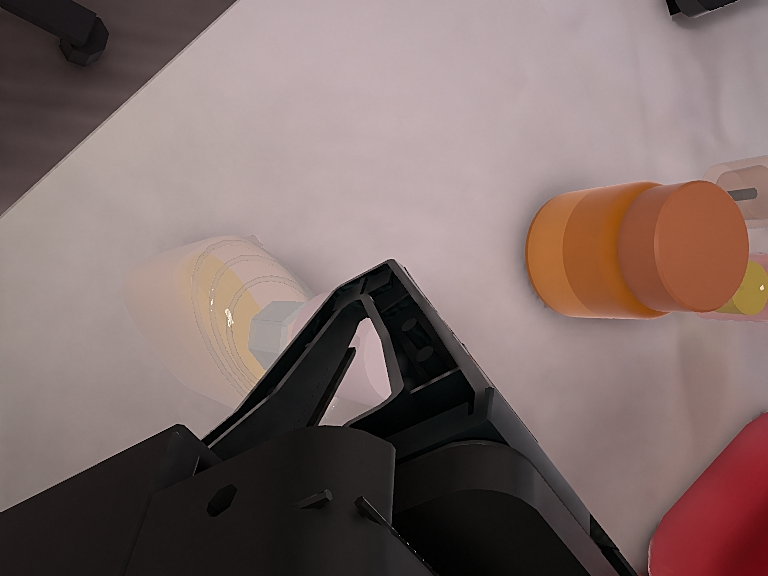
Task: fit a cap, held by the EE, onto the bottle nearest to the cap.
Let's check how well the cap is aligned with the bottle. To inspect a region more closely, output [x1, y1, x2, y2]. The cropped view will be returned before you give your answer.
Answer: [260, 240, 440, 420]
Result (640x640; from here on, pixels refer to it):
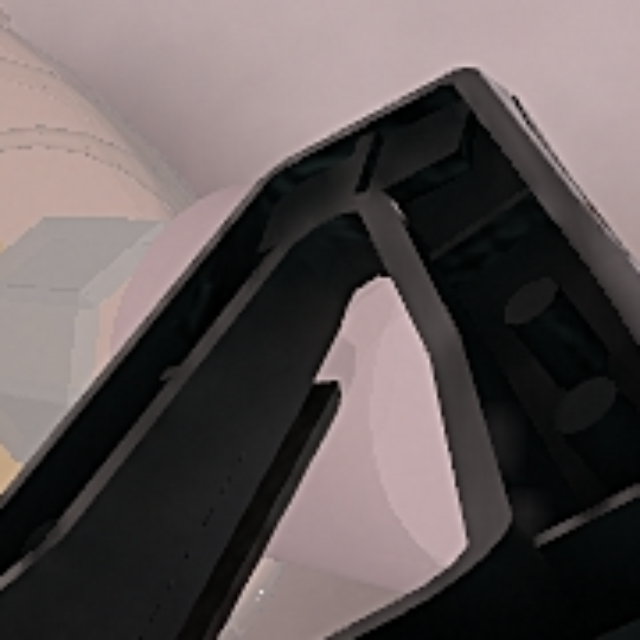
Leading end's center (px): (268, 365)
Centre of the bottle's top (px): (199, 359)
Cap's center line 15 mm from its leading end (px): (427, 386)
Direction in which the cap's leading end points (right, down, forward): [-0.61, -0.02, 0.80]
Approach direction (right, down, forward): [-0.46, 0.01, 0.89]
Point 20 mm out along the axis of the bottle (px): (349, 378)
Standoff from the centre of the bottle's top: 4 mm
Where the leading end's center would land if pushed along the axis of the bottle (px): (239, 361)

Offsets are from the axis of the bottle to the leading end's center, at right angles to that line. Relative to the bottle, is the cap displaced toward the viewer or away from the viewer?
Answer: Away from the viewer

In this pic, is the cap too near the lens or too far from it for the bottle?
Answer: Too far

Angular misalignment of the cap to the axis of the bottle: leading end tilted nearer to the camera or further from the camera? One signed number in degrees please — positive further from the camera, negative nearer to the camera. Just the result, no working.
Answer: -10
